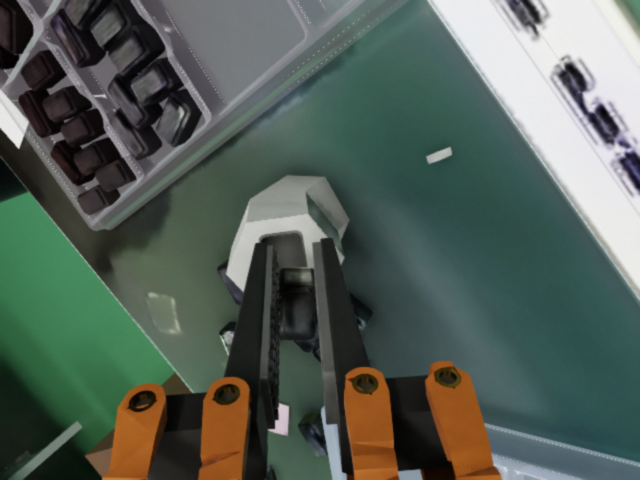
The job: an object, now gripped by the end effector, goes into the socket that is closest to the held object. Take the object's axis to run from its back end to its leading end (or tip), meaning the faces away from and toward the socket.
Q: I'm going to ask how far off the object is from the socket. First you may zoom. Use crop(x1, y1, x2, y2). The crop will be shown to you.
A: crop(170, 190, 340, 360)
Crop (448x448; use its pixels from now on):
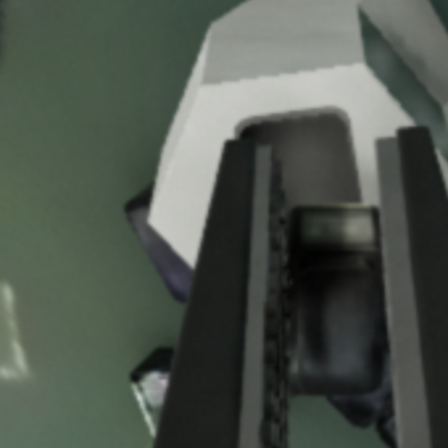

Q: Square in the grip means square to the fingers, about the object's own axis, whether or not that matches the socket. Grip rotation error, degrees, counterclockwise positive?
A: -5°

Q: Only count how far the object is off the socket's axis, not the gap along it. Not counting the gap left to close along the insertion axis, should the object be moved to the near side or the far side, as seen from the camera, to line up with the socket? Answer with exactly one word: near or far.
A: near

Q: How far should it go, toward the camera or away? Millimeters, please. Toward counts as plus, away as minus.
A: +4.0 mm

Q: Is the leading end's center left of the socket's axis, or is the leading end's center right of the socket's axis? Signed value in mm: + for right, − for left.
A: 4.1

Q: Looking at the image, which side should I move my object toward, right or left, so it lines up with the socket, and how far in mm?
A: Left, 4.1 mm

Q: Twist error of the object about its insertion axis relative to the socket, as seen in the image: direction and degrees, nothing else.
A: clockwise 9°

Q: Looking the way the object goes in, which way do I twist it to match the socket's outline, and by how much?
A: Counterclockwise, 9°

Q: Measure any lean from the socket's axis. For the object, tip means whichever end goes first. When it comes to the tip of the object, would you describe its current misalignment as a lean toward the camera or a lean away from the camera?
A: Toward

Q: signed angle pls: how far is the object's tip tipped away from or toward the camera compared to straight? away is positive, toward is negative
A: -7°
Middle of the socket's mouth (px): (304, 201)
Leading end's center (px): (333, 276)
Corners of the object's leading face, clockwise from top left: (285, 202), (385, 202), (379, 345), (286, 345)
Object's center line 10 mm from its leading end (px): (335, 319)
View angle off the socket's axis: 28°
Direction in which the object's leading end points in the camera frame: [-0.06, -0.52, 0.85]
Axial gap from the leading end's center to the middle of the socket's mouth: 16.8 mm
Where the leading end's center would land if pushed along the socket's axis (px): (330, 222)
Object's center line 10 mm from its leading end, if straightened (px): (336, 312)
